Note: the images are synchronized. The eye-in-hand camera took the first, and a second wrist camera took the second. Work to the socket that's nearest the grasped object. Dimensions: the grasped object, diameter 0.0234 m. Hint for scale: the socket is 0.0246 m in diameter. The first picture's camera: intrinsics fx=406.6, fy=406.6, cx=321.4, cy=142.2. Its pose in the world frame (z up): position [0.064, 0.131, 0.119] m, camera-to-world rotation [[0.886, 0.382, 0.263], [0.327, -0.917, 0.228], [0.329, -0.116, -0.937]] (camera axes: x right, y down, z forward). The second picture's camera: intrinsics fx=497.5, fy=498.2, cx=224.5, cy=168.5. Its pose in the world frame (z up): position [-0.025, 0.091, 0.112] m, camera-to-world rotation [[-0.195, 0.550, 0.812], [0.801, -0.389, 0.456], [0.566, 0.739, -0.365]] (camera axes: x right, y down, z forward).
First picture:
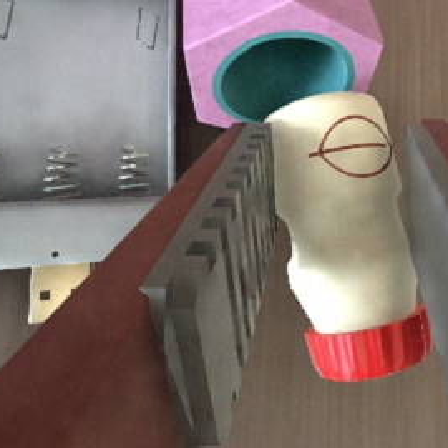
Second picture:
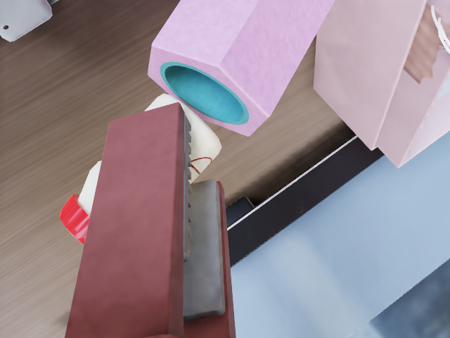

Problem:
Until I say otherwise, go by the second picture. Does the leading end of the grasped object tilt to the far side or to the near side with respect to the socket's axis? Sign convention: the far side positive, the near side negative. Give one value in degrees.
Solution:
-12.3

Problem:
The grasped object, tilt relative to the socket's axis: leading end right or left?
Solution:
Right

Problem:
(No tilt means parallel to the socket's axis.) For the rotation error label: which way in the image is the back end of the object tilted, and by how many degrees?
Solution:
Left, 11.2°

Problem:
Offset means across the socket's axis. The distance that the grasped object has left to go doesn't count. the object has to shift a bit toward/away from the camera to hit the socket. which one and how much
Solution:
toward, 6 mm
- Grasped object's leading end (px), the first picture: (319,111)
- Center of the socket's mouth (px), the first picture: (285,85)
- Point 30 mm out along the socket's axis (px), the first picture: (311,235)
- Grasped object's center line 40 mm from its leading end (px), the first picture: (368,331)
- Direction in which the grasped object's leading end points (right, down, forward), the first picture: [-0.21, -0.95, 0.25]
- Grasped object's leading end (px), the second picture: (194,118)
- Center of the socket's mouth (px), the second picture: (204,95)
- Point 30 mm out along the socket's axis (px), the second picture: (146,189)
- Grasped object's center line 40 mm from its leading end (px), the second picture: (96,224)
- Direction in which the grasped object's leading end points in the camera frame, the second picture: [0.67, -0.74, 0.07]
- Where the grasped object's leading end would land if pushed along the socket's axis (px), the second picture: (203,104)
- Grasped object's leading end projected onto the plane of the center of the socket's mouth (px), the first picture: (315,92)
